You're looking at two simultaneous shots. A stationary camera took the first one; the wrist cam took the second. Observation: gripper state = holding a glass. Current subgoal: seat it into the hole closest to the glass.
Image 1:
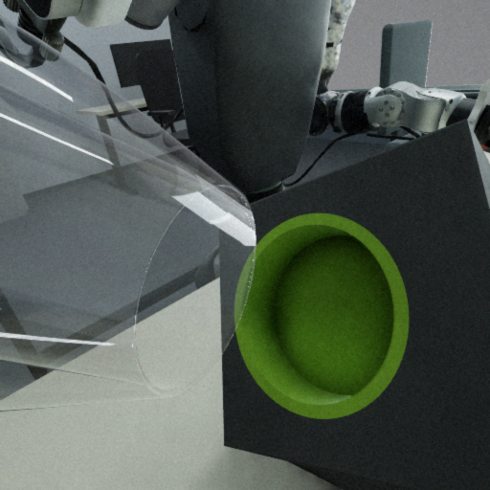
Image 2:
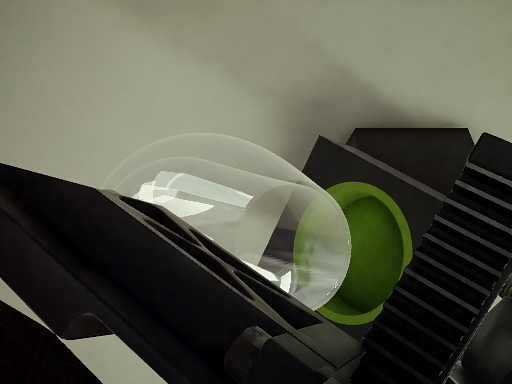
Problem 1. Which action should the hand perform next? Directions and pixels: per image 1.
Tilt the glass's tail end 10.0 degrees down in the image and 8.1 degrees closer to the camera, pivoting on its leading end. Shift the glass 5.8 mm down in the image and 3.9 mm closer to the camera. Then guide it straight in.
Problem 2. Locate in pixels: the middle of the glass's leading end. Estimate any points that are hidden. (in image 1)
(185, 281)
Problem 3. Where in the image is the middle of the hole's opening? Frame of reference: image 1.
(304, 309)
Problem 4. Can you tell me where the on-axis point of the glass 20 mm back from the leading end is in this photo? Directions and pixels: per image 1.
(112, 258)
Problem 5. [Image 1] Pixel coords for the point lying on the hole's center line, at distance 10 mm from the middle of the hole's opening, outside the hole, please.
(288, 308)
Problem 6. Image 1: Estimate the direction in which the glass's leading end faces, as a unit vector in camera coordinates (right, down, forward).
[0.75, 0.33, 0.57]
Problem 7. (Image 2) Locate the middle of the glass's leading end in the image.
(288, 246)
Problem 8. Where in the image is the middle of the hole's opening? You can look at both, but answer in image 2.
(346, 251)
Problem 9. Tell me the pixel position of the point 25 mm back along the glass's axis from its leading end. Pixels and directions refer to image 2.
(256, 242)
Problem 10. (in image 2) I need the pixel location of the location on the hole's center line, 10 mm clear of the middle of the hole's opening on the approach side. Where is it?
(334, 250)
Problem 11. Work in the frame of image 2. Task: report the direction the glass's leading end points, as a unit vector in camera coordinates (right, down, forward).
[0.55, 0.15, 0.82]
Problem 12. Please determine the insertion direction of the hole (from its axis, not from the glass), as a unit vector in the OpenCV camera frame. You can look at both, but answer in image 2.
[0.72, 0.15, 0.68]
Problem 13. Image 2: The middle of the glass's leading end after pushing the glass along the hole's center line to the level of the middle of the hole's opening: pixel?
(357, 253)
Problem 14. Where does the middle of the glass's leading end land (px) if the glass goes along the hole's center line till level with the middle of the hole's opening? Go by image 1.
(296, 293)
